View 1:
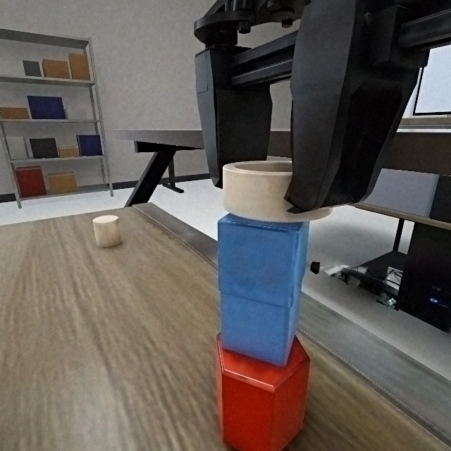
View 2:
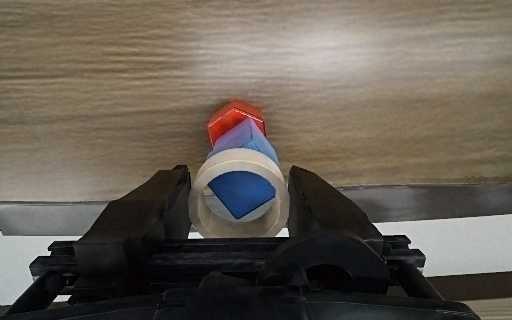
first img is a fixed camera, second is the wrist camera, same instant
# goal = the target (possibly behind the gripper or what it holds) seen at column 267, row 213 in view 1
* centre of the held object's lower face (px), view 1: [276, 206]
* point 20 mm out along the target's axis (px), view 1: [269, 160]
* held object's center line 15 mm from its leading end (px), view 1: [278, 166]
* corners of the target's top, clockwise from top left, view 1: [215, 220], [244, 201], [312, 208], [299, 231]
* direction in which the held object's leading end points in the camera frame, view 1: [0.00, 0.95, 0.32]
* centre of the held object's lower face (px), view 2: [239, 190]
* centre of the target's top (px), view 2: [244, 182]
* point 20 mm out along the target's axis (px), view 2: [243, 204]
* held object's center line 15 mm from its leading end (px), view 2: [239, 208]
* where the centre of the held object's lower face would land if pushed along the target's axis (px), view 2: [239, 188]
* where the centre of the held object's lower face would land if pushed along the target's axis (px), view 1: [275, 213]
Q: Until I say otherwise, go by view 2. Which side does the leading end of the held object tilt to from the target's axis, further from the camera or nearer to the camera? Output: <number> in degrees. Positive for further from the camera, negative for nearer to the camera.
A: -1
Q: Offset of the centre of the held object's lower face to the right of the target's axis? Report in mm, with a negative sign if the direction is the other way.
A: -1.8
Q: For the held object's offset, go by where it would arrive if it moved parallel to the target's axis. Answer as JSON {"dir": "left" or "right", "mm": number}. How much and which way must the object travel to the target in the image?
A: {"dir": "right", "mm": 1.8}
